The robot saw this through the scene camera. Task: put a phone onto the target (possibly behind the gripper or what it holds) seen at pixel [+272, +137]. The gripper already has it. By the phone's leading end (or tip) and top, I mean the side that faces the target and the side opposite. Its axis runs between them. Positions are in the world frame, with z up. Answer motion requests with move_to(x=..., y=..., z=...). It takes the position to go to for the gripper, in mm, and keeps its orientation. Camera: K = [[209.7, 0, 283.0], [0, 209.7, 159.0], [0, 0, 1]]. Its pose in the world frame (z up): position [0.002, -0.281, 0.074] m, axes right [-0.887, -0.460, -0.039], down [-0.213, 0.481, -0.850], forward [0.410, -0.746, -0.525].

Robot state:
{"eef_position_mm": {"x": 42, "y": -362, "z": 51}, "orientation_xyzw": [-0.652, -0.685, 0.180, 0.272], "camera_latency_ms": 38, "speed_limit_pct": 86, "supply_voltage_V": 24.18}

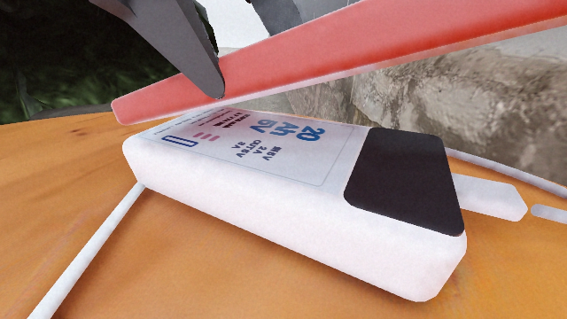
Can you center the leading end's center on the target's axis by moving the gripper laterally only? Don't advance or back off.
move_to(x=64, y=-358, z=51)
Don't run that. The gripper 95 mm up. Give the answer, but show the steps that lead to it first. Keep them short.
Now at {"x": 42, "y": -362, "z": 51}
Move by {"x": 0, "y": 0, "z": 95}
x: 42 + 0 = 42
y: -362 + 0 = -362
z: 51 + 95 = 146
Answer: move_to(x=42, y=-362, z=146)
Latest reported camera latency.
38 ms
